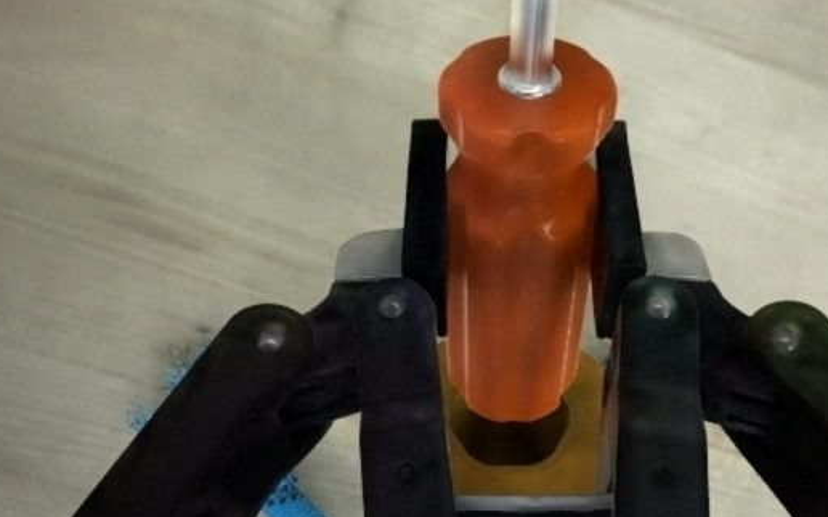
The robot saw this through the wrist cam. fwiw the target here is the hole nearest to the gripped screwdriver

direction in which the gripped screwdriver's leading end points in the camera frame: [-0.02, 0.72, 0.70]
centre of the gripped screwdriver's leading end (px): (511, 375)
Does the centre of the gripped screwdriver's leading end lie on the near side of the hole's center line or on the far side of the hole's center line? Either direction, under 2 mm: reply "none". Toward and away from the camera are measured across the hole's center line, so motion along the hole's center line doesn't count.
near side
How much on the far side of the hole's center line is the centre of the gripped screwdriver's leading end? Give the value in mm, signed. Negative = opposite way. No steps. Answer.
-3
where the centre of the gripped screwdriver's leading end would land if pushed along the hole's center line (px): (508, 424)
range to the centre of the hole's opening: 21.5 cm
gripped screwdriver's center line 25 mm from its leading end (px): (515, 308)
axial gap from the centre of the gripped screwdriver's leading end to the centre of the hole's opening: 19 mm
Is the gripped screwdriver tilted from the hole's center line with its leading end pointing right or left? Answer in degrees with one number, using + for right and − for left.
0
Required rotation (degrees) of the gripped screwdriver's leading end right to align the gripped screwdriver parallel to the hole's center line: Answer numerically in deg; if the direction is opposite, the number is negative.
0
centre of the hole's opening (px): (508, 414)
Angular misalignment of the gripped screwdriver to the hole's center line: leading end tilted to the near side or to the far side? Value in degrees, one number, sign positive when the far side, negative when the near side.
+6
